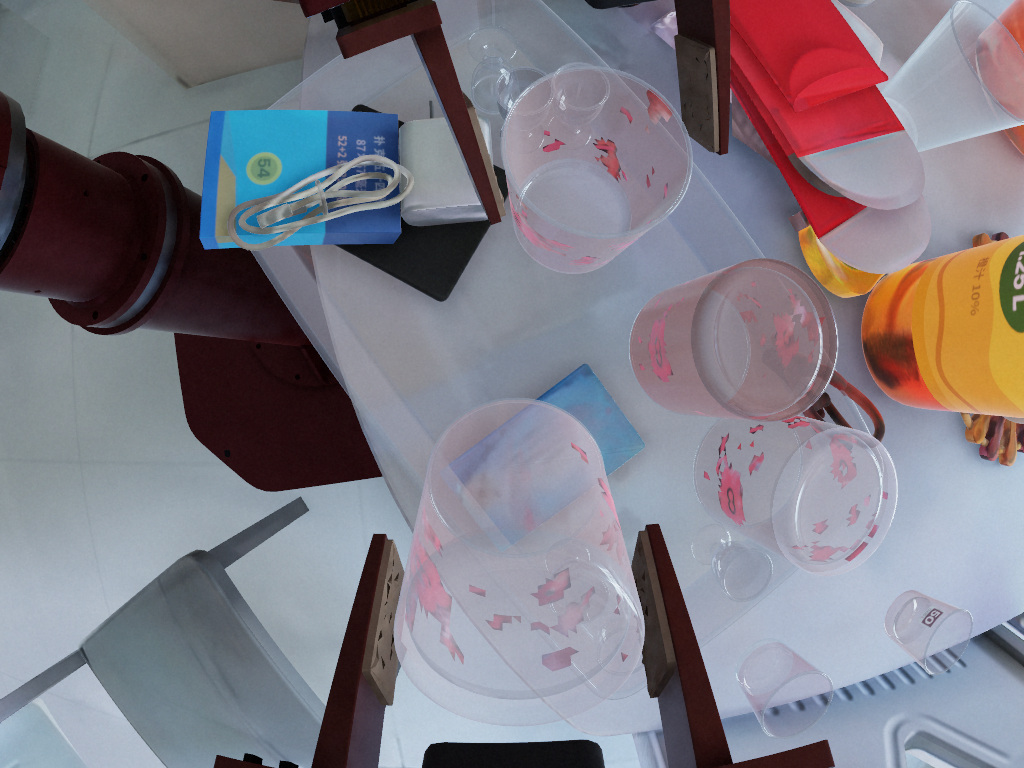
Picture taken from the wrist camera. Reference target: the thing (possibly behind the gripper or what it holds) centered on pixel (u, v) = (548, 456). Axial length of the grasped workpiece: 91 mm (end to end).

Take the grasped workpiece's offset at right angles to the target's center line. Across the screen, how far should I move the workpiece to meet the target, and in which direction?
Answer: 17 mm to the right

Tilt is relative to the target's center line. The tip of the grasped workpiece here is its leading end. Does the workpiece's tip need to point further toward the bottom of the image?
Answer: Yes
